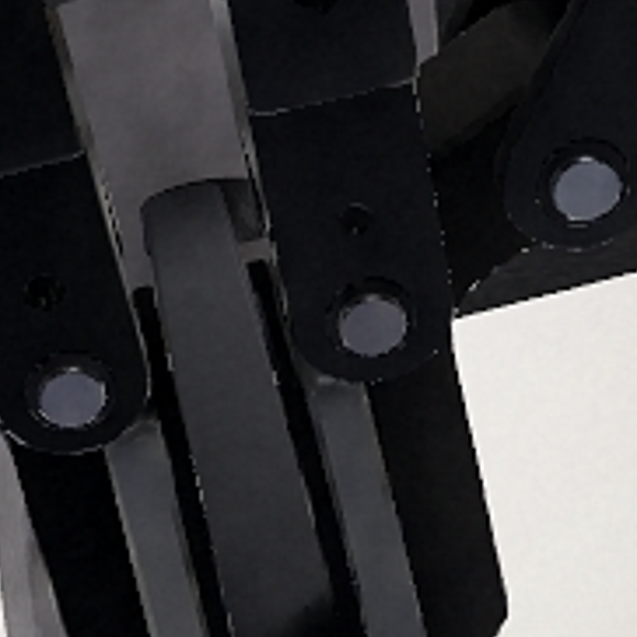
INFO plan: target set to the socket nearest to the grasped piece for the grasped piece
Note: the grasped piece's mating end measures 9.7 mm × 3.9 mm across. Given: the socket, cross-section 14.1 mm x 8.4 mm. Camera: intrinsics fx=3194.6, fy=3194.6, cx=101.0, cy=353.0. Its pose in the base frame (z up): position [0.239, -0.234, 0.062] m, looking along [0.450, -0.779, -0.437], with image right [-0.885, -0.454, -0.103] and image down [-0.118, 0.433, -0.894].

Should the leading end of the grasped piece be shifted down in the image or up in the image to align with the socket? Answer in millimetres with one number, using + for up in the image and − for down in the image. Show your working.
Leading end at (181, 197), socket at (204, 214)
Gap along the axis ≈ 2.3 mm
Pushed straight in, it lands at (176, 189)
Its miss has a component of 27.3 px up in the image
Scale that way ≈ 8.5 px/mm
Offset = 27.3 / 8.5 = 3.2 mm
Final answer: -3.2
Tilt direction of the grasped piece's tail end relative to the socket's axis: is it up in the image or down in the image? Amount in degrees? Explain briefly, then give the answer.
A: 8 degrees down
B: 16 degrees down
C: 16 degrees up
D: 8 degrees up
Leading end at (181, 197)
50 mm back along its center line: (241, 455)
If it were straight, that would be at (311, 390)
The difference has a component of 62.8 px down in the image
At about 9.49 px/mm, that's 62.8 / 9.49 = 6.6 mm
Its tail end leans asin(6.6 / 50) = 8° that way, so its leading end points up in the image
Final answer: A
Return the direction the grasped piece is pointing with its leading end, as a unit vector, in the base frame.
[0.52, -0.84, 0.12]
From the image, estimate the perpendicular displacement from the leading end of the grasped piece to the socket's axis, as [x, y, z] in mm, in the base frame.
[-2.2, -1.8, -3.5]
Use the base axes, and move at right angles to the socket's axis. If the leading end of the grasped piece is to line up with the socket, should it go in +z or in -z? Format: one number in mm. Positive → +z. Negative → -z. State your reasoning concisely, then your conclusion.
Move right ≈ 3.2 mm, along [-0.76, -0.64, -0.11]
Move down in the image ≈ 3.2 mm, along [0.08, 0.07, -0.99]
z: 3.2 × -0.11 + 3.2 × -0.99 = -3.5 mm
Final answer: -3.5
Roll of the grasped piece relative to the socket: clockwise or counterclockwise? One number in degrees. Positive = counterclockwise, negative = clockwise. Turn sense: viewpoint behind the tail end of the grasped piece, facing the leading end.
9
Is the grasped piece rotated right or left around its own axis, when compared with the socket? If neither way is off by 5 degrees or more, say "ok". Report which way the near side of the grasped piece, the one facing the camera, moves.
Left
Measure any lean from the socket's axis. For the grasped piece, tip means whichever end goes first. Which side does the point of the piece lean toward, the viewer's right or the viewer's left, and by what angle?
The viewer's right, 7°
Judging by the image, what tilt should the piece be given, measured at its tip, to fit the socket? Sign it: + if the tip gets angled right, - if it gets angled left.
-7°
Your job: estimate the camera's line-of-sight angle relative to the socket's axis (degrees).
27 degrees
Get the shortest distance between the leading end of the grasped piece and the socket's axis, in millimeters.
4.6 mm
